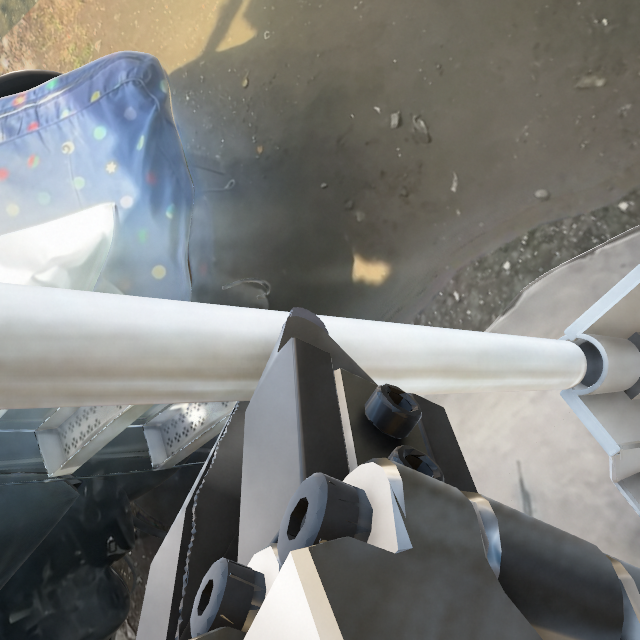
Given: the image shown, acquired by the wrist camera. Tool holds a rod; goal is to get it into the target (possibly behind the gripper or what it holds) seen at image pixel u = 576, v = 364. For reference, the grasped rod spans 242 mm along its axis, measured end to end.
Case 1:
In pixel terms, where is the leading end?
x=562, y=364
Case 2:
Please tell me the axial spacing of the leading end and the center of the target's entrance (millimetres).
5.0 mm
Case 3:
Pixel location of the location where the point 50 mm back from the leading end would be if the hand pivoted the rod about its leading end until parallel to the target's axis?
x=476, y=365
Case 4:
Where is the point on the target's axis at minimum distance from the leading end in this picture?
x=569, y=364
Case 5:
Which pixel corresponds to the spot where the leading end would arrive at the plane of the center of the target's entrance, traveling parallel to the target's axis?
x=569, y=364
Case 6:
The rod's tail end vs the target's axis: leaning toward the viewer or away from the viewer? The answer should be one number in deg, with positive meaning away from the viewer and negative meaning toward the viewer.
-1
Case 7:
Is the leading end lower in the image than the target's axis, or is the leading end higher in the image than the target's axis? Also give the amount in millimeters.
lower, 0.2 mm
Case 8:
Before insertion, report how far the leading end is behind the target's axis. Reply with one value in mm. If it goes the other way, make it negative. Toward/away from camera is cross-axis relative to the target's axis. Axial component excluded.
2.1
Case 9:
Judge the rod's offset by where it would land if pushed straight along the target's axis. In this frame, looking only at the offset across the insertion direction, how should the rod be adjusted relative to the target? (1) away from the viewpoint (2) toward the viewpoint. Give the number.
2
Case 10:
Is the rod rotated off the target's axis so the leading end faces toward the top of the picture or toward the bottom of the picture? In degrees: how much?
down, 1°
